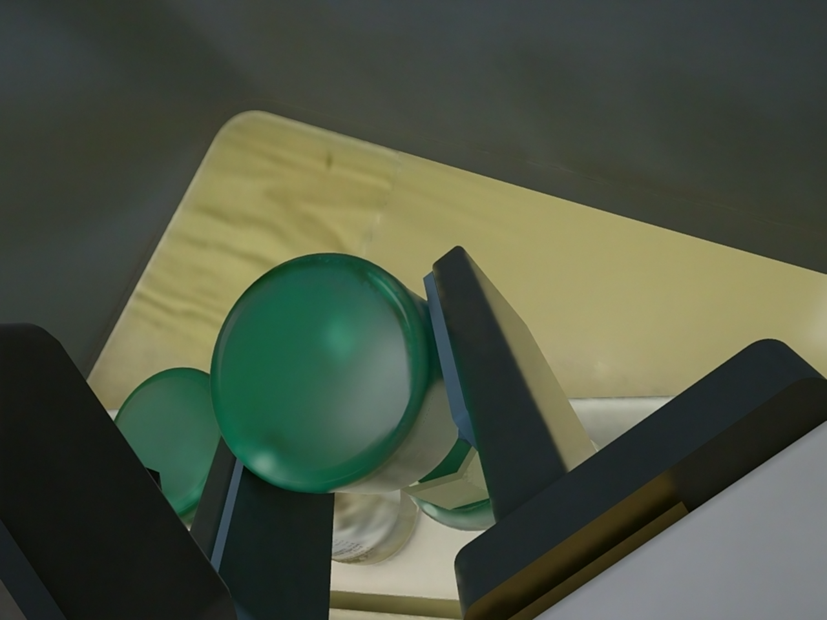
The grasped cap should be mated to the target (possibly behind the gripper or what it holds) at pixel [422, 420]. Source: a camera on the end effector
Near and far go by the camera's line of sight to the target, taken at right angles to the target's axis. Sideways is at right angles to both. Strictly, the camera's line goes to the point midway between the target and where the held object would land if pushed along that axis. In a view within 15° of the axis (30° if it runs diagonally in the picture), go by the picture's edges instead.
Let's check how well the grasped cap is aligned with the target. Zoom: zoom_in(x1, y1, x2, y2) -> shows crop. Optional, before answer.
zoom_in(240, 220, 640, 620)
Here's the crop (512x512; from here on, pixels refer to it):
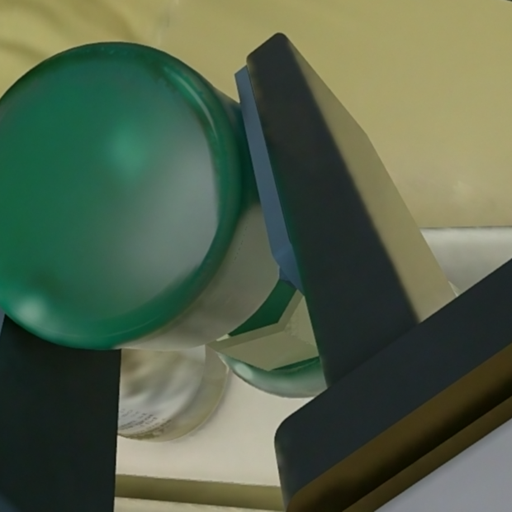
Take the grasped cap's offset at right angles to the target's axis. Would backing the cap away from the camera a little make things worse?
No
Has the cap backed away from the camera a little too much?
No
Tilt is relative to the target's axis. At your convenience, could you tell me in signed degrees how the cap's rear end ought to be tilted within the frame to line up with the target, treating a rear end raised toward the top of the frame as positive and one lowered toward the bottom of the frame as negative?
+4°
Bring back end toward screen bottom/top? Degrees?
Toward screen top, 4°
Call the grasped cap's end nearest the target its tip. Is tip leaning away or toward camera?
away
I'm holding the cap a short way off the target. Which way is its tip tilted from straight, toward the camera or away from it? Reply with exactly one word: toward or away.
away
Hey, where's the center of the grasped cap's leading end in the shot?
(170, 216)
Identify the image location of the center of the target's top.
(233, 256)
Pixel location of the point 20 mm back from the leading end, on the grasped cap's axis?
(101, 192)
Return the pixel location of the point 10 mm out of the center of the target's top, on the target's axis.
(204, 240)
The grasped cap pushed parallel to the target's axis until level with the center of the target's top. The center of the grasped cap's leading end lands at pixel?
(260, 266)
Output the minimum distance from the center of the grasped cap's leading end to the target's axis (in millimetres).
5.0 mm
